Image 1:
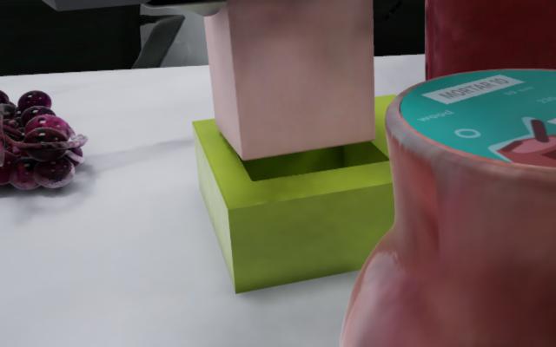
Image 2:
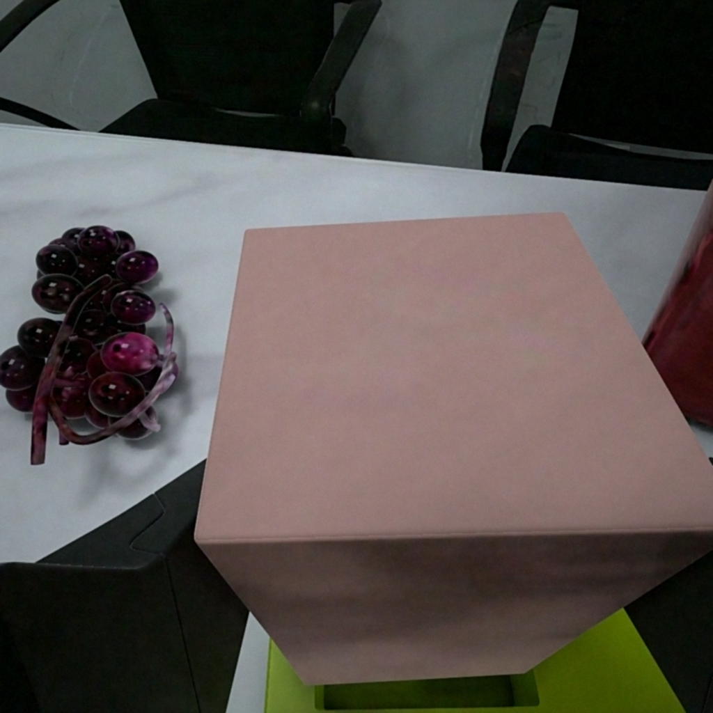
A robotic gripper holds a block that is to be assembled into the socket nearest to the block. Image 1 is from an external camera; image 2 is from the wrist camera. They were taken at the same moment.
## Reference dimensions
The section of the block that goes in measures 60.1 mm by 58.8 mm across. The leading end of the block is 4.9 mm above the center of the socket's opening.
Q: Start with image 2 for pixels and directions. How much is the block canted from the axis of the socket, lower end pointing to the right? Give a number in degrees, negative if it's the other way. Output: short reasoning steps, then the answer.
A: Lower end at (401,567)
50 mm back along its center line: (410,495)
If it were straight, that would be at (411,512)
The difference has a component of 0.5 px to the left
At about 4.44 px/mm, that's 0.5 / 4.44 = 0.1 mm
Its top leans asin(0.1 / 50) = 0° that way
=> 0
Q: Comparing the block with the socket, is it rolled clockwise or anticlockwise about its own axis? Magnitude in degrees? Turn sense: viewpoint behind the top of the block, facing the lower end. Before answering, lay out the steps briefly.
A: Across its lower end, its midline runs from (304,573) to (499,561)
Matched to the socket, that would run from (304,570) to (499,564)
So it's rolled about 2° anticlockwise
=> 2° anticlockwise
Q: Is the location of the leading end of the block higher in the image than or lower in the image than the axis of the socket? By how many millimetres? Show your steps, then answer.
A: Lower end at (401,567), socket at (415,588)
Gap along the axis ≈ 4.9 mm
Pushed straight in, it lands at (401,570)
Its miss has a component of 17.2 px toward the top of the picture
Scale that way ≈ 3.47 px/mm
Offset = 17.2 / 3.47 = 5.0 mm
=> 5.0 mm higher
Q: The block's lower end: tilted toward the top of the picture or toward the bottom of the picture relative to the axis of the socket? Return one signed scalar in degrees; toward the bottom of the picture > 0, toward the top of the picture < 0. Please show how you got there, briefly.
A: Lower end at (401,567)
50 mm back along its center line: (410,495)
If it were straight, that would be at (411,512)
The difference has a component of 17.5 px toward the top of the picture
At about 4.37 px/mm, that's 17.5 / 4.37 = 4.0 mm
Its top leans asin(4.0 / 50) = 5° that way, so its lower end points toward the bottom of the picture
=> 5
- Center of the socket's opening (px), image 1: (302,145)
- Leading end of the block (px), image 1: (290,133)
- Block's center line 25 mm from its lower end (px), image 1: (287,80)
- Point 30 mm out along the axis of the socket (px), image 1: (300,82)
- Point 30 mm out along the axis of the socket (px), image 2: (423,563)
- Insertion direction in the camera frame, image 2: [0.03, 0.60, 0.80]
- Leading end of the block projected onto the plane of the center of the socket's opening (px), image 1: (291,142)
